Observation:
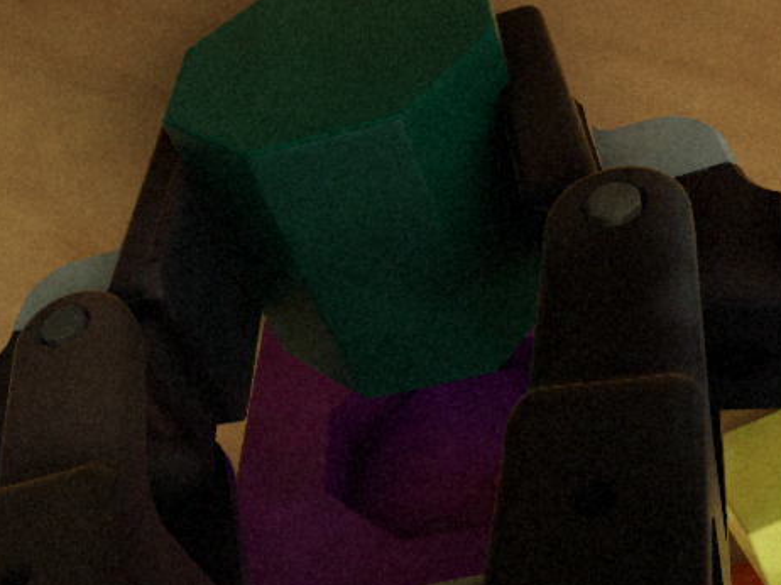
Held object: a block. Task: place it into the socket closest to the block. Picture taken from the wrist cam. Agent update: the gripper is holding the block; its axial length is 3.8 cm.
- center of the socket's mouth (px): (455, 424)
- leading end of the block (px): (423, 281)
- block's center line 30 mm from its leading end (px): (350, 97)
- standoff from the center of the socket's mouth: 23 mm
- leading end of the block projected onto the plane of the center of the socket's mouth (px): (471, 396)
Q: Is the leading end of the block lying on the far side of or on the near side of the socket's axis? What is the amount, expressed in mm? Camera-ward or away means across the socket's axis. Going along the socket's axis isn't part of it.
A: far side, 4 mm
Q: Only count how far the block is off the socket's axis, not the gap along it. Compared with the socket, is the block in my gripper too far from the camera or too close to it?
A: It's too far from the camera.
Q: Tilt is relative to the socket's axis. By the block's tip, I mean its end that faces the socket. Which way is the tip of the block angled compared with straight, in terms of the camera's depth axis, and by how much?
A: Away from the camera, 4°
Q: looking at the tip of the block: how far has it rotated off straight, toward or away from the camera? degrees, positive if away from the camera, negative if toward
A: +4°
